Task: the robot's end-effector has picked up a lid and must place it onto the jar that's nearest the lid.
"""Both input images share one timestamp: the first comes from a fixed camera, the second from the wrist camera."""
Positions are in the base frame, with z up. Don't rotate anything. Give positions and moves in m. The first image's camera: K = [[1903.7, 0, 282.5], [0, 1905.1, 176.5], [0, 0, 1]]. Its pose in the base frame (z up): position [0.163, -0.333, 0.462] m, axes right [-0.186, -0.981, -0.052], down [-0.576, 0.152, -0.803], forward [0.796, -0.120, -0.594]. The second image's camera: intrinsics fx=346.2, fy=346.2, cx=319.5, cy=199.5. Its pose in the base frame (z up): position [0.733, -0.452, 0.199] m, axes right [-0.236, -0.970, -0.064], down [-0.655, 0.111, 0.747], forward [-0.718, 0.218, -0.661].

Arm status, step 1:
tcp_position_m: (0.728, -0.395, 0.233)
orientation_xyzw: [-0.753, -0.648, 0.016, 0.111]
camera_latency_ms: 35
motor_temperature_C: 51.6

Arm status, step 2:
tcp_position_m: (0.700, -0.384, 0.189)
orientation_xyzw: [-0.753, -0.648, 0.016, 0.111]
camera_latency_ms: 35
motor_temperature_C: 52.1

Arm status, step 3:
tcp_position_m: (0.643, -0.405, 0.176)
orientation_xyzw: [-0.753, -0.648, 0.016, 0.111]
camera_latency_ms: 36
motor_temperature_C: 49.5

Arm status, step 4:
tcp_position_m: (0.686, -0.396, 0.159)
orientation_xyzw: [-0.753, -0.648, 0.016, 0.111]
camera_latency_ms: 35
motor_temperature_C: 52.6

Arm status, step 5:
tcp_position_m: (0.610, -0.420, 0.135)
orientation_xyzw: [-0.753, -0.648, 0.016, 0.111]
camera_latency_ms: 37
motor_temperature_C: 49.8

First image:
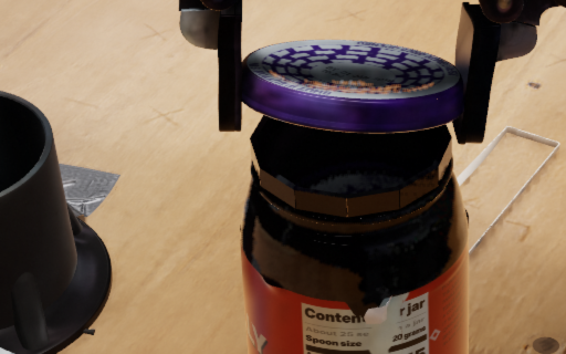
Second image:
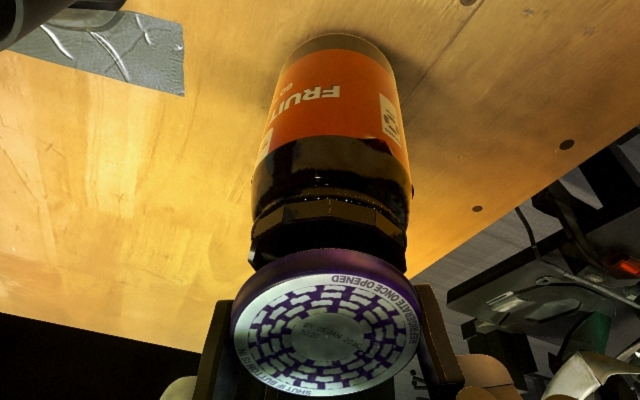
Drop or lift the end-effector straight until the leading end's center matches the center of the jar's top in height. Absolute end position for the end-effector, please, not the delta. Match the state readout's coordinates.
(0.610, -0.420, 0.116)

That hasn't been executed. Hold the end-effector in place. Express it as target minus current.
(0.000, 0.000, 0.000)

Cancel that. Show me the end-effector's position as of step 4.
(0.686, -0.396, 0.159)

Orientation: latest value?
[-0.753, -0.648, 0.016, 0.111]
